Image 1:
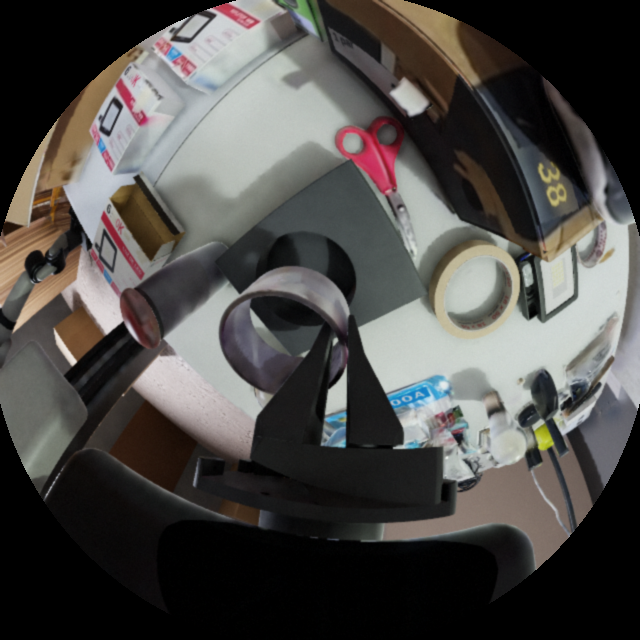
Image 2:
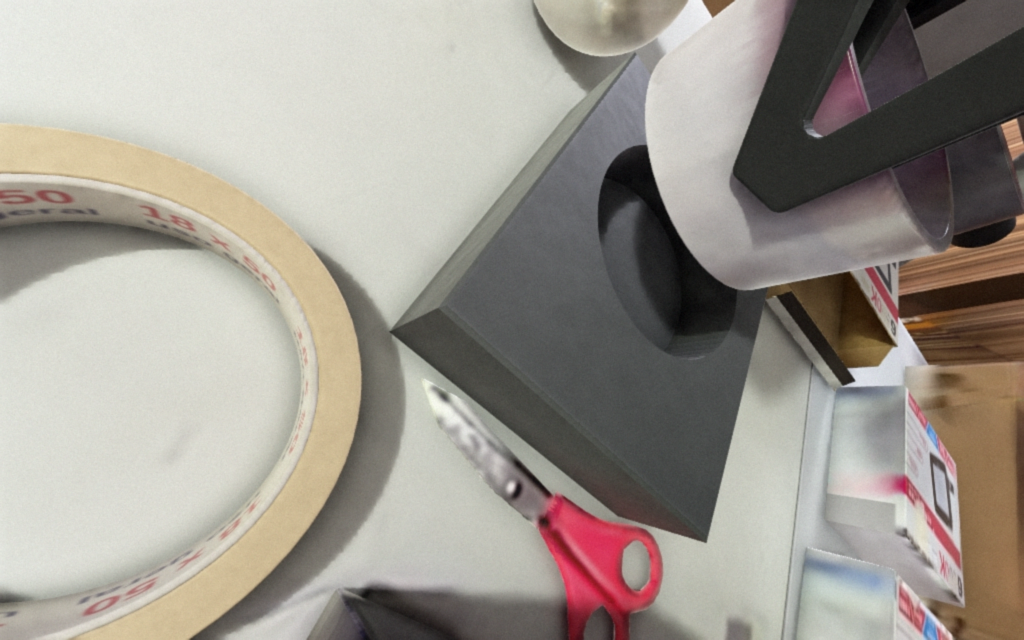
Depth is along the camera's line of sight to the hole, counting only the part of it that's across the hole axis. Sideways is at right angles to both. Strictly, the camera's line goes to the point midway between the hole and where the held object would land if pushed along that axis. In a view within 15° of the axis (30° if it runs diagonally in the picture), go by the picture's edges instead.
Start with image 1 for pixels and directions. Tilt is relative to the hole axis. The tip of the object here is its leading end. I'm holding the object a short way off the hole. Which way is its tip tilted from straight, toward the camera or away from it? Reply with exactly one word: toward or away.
away
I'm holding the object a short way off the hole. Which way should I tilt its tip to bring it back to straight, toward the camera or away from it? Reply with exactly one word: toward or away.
toward
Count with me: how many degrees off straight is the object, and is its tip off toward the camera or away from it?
1.6 degrees, away from the camera.
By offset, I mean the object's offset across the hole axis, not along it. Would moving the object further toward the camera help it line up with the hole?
Yes
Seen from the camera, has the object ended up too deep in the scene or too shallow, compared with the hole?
Too deep
